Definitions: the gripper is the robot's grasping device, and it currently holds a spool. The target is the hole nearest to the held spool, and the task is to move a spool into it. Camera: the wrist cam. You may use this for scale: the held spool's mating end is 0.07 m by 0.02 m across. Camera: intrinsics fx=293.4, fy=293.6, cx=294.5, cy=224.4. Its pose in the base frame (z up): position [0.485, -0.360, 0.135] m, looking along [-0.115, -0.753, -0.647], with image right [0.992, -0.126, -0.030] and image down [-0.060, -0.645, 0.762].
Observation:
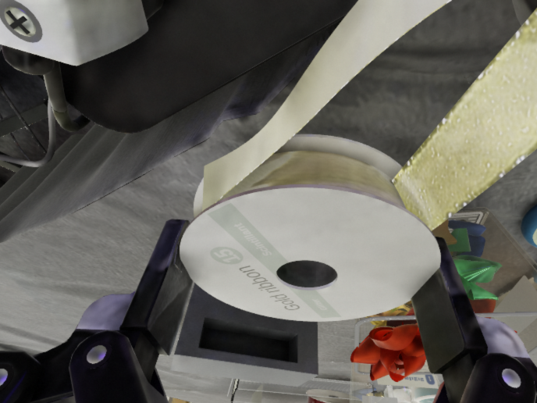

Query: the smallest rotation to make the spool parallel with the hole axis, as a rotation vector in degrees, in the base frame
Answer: [-2, 1, 1]
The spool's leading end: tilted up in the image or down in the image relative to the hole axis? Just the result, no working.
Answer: up
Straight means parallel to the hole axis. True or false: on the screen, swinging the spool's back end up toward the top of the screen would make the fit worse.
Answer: False
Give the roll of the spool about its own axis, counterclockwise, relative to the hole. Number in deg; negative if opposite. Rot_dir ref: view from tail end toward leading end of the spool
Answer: 0
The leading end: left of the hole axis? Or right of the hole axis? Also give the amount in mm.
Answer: left, 14.4 mm
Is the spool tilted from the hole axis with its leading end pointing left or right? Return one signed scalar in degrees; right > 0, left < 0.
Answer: -1
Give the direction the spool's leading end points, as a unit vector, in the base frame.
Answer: [-0.49, -0.87, -0.03]
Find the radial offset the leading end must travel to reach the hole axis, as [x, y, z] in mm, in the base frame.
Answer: [12.4, -6.8, -9.9]
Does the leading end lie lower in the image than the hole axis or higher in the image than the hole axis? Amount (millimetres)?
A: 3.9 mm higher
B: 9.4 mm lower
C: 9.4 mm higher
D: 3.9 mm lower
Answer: B
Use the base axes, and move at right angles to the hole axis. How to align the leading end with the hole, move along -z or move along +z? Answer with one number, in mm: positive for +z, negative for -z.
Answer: -9.9
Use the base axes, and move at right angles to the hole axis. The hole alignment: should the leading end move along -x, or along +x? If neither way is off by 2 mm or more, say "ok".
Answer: +x
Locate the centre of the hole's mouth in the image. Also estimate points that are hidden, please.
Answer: [251, 340]
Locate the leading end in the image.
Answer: [269, 295]
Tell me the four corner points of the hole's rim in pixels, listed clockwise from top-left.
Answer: [204, 317], [298, 333], [297, 363], [197, 347]
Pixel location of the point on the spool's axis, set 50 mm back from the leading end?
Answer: [316, 237]
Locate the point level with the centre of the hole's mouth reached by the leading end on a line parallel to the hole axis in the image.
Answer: [229, 351]
